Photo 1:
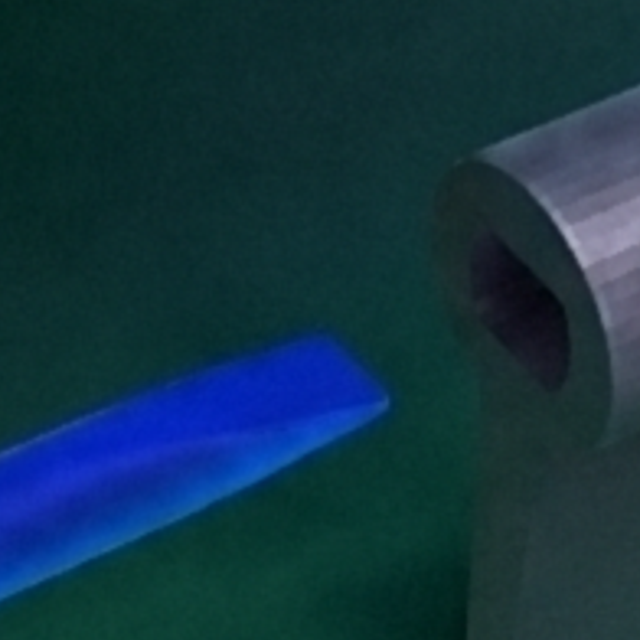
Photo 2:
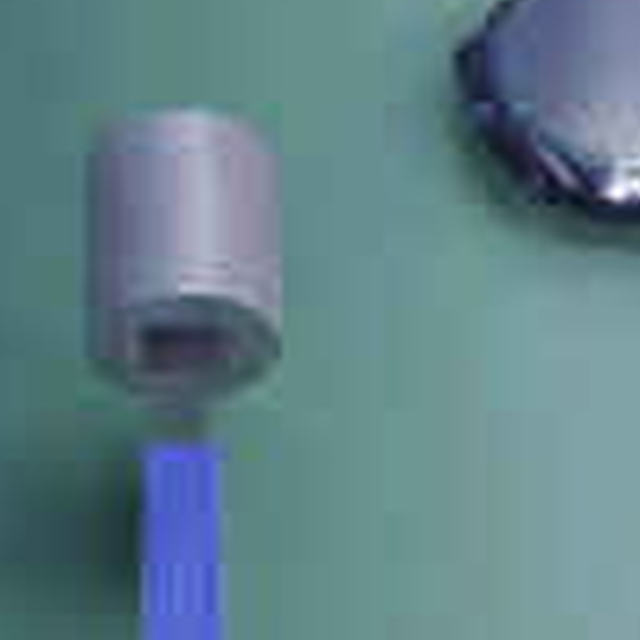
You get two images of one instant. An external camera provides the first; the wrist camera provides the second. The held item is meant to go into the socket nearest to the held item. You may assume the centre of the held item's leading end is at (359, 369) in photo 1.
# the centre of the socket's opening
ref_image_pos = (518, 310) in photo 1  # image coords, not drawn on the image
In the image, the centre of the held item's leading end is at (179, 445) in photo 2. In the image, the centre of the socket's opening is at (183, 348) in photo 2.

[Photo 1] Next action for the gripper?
It's lined up and straight, so slide it straight in.
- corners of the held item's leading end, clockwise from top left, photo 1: (325, 329), (393, 396), (393, 410), (325, 343)
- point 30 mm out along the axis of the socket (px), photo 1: (149, 474)
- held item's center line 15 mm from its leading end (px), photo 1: (168, 453)
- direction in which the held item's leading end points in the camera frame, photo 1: [0.78, -0.44, 0.45]
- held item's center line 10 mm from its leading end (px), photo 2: (181, 524)
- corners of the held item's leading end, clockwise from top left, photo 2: (141, 444), (217, 441), (217, 447), (142, 450)
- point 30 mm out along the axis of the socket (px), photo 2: (187, 583)
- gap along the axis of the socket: 1.31 cm
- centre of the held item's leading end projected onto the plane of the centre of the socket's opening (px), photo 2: (177, 346)
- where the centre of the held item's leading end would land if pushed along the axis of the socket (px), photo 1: (513, 301)
